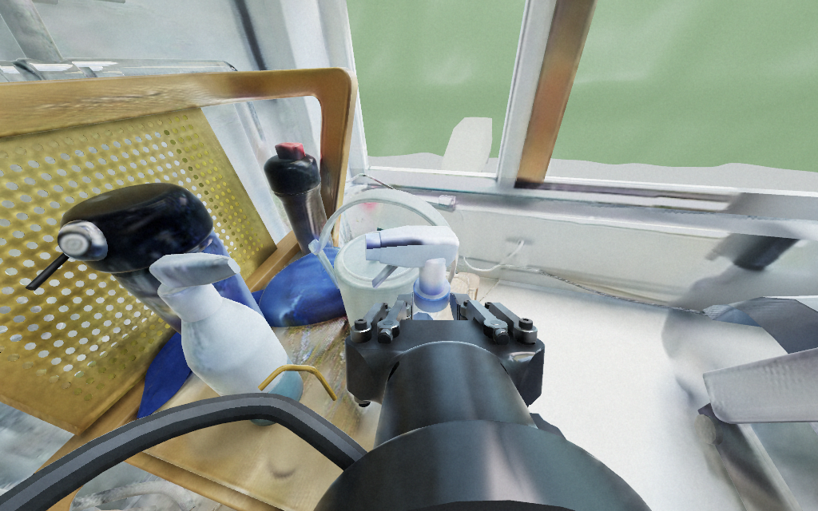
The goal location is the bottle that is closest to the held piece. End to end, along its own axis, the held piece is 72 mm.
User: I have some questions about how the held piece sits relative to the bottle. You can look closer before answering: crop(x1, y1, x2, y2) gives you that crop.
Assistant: crop(350, 190, 540, 380)
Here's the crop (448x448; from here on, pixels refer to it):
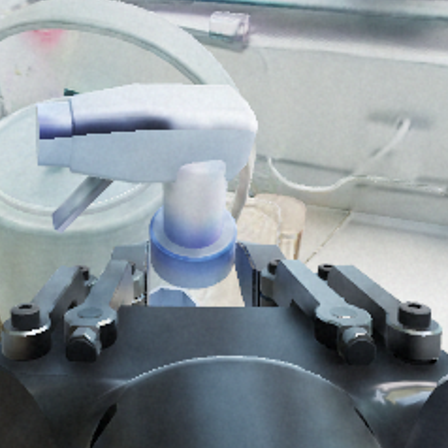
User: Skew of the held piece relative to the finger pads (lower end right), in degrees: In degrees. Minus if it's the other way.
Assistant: 0
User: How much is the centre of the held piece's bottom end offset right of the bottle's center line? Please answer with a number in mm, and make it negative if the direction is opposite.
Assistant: +9.3
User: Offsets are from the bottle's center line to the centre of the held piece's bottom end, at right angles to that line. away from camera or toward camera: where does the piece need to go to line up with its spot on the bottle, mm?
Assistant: toward camera, 1.4 mm
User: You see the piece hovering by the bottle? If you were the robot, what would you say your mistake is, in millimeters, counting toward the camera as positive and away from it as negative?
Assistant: -1.4 mm
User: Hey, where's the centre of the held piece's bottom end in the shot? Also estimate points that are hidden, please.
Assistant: [191, 255]
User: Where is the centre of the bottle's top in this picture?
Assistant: [168, 310]
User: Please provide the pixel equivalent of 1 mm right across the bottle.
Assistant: 2.4
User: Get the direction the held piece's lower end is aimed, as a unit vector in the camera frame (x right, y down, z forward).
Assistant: [0.03, 0.78, 0.63]
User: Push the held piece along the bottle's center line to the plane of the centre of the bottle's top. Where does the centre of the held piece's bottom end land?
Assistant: [190, 308]
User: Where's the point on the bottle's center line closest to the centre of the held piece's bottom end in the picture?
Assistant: [167, 258]
